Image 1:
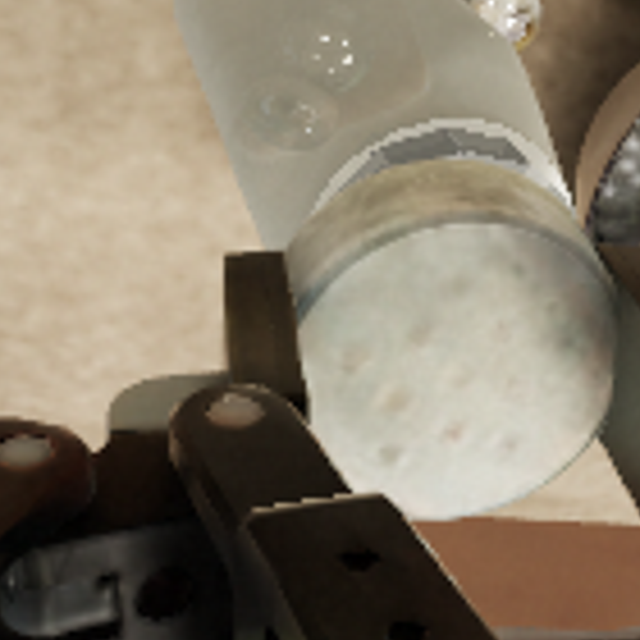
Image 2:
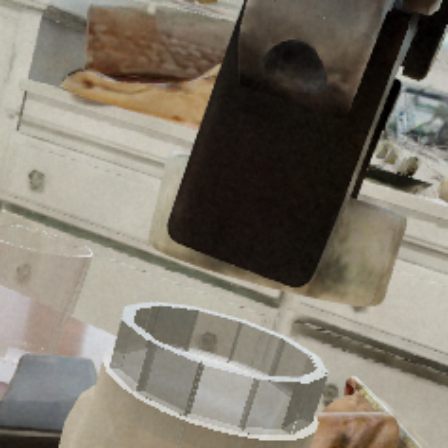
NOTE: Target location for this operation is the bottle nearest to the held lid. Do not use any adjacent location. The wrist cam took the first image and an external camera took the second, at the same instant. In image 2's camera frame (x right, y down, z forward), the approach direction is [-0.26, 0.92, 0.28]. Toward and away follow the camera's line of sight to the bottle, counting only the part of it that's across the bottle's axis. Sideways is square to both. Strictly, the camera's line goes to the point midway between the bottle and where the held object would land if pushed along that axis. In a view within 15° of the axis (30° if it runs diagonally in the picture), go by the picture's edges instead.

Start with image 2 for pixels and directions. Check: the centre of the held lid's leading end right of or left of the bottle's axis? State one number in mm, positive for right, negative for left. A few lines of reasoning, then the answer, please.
Leading end at (262, 274), bottle at (224, 338)
Gap along the axis ≈ 11.0 mm
Pushed straight on, it lands at (243, 335)
Its miss has a component of 16.8 px right
Scale that way ≈ 5.97 px/mm
Offset = 16.8 / 5.97 = 2.8 mm
So: +2.8

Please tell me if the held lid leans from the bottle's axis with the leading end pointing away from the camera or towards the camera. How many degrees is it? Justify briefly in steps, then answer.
If it were straight, the held lid would be seen about 80° from end-on
It's seen about 85° from end-on
Its rear end leans 85 - 80 = 5° away from the camera, so its leading end points towards the camera
So: towards, 5°

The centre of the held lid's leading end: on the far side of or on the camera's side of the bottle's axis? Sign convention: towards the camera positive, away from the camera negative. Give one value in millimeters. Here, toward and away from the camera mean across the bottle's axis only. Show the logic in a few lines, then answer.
Image 2: leading end at (262, 274), bottle at (224, 338)
Image 1: leading end at (431, 309), bottle at (457, 281)
Let g be the gap along the axis, d the offset away from image 2's camera, and s the offset to the right in image 2
s ≈ 2.8 mm
In image 2 it looks 12.2 mm out along the axis: 0.97 g + 0.25 d = 12.2
In image 1 it looks -4.4 mm across the axis (right is positive): -0.92 d + 0.4 s = -4.4
Solving: g = 11.0 mm, d = 6.0 mm
So: -6.0

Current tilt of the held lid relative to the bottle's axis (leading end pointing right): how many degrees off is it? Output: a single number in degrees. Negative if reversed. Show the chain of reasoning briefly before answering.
Leading end at (262, 274)
10 mm back along its center line: (278, 215)
If it were straight, that would be at (279, 216)
The difference has a component of 1.8 px left
At about 6.08 px/mm, that's 1.8 / 6.08 = 0.3 mm
Its rear end leans asin(0.3 / 10) = 2° that way, so its leading end points right
So: +2
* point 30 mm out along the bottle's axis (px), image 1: (528, 400)
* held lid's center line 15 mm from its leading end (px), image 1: (454, 376)
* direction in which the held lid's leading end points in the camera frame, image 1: [-0.02, -0.48, 0.88]
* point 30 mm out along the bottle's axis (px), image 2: (278, 159)
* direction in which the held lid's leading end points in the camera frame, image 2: [-0.24, 0.95, 0.19]
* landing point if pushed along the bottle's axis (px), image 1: (410, 270)

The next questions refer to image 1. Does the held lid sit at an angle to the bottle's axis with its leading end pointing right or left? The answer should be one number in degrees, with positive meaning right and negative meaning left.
+5
